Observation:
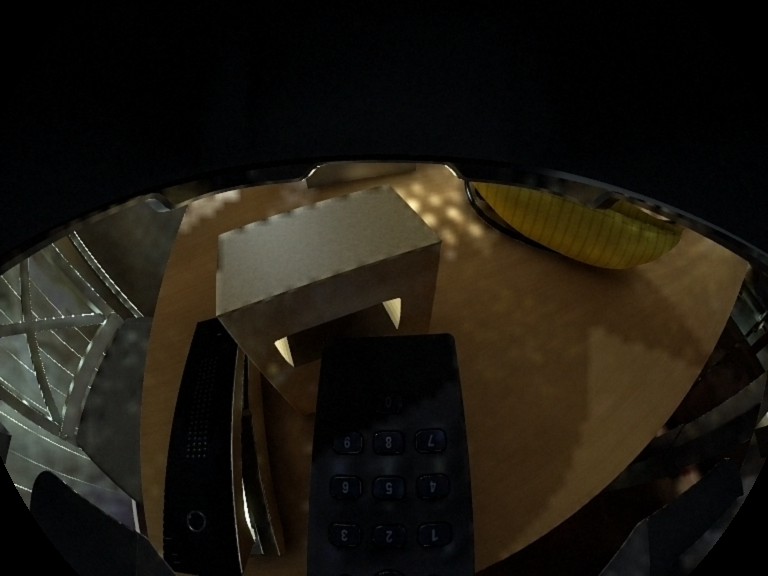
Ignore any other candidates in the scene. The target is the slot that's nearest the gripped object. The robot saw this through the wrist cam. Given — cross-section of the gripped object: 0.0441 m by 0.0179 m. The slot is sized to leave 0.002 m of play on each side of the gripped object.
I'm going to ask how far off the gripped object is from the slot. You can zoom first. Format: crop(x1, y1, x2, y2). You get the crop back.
crop(270, 166, 680, 576)
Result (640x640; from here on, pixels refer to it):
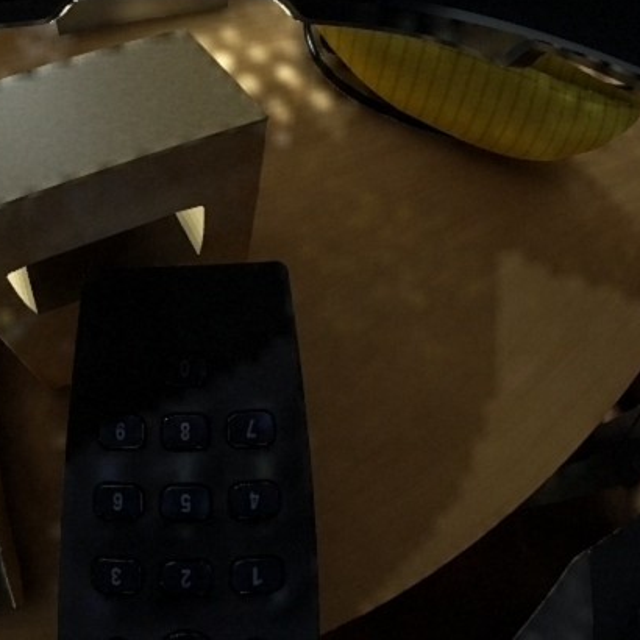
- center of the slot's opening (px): [112, 263]
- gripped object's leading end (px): [186, 281]
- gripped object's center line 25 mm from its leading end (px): [187, 388]
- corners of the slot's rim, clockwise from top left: [4, 272], [203, 202], [203, 254], [33, 316]
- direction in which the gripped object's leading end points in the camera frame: [0.00, -0.77, 0.64]
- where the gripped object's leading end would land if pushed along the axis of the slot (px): [165, 241]
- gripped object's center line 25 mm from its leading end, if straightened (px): [236, 376]
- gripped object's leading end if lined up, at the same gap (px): [130, 306]
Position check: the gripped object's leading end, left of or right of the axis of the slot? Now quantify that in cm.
1.38 cm right
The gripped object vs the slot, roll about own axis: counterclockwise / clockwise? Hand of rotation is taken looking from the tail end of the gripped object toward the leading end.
counterclockwise
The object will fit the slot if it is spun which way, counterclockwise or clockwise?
clockwise
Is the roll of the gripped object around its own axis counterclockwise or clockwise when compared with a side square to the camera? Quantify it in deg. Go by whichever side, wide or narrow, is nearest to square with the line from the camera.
3° counterclockwise
